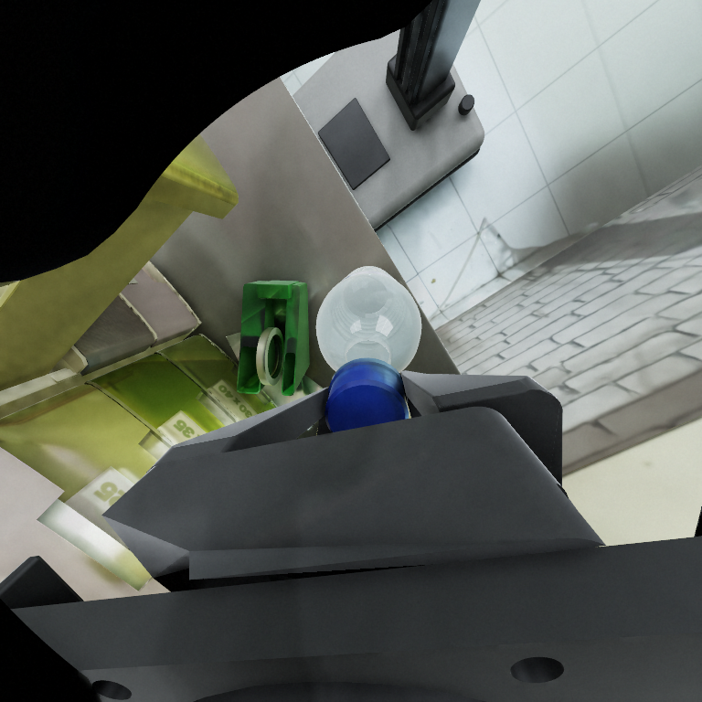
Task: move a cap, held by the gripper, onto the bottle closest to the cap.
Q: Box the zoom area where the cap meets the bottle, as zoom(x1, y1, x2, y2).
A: zoom(280, 310, 440, 470)
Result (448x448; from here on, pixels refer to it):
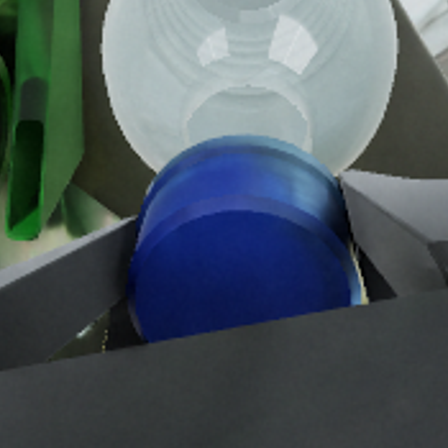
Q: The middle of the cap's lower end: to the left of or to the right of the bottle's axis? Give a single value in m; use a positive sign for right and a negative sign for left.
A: -0.0002
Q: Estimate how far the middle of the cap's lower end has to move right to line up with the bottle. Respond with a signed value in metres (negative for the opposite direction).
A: 0.0002
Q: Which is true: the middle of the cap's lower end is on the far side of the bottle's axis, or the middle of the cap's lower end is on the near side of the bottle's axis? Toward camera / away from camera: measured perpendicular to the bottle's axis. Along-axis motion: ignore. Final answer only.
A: far side
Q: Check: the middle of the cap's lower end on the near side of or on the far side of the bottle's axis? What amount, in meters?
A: 0.0031 m to the far side
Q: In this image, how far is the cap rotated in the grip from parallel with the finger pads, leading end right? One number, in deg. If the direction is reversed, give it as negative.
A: 1
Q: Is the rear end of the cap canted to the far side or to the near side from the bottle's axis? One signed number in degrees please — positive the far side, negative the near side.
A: 2
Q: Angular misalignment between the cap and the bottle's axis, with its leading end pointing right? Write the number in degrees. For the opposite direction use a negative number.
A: 1
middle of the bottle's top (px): (246, 147)
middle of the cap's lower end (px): (245, 232)
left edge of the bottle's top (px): (182, 146)
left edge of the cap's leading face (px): (139, 229)
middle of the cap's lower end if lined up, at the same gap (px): (246, 215)
